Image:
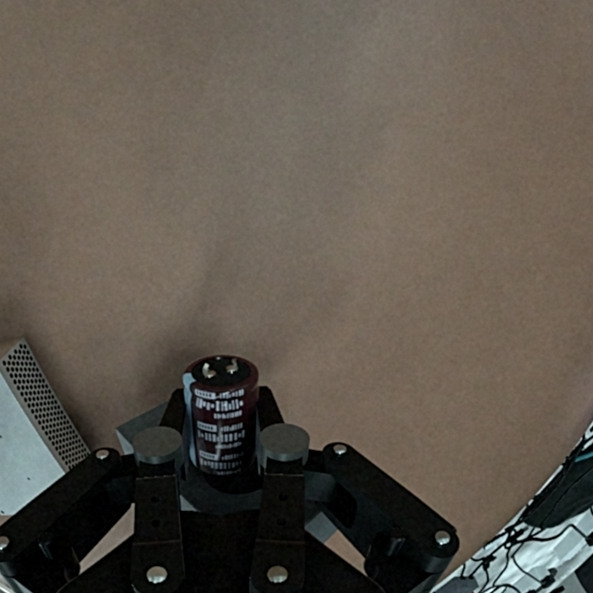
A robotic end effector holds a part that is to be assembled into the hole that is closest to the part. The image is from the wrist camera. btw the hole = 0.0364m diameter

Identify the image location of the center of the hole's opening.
[240, 465]

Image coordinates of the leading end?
[223, 453]

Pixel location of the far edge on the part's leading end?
[220, 433]

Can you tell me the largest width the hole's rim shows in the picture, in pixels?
76 px

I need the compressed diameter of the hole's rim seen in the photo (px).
52 px

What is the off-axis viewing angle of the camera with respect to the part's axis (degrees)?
48°

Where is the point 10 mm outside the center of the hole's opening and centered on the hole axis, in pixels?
[238, 450]

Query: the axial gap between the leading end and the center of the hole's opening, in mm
4.8 mm

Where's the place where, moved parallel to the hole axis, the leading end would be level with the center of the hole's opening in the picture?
[224, 460]

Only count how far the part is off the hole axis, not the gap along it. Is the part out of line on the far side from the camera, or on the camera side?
On the far side from the camera, 5.3 mm.

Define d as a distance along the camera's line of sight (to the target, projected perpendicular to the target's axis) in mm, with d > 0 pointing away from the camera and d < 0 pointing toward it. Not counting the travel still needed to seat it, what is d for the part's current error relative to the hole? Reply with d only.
5.3

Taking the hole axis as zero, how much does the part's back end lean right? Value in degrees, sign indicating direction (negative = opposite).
+6

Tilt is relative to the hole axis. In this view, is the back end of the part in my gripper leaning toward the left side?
No

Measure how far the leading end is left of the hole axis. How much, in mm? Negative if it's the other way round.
+7.2

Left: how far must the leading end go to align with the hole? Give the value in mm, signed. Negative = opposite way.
-7.2
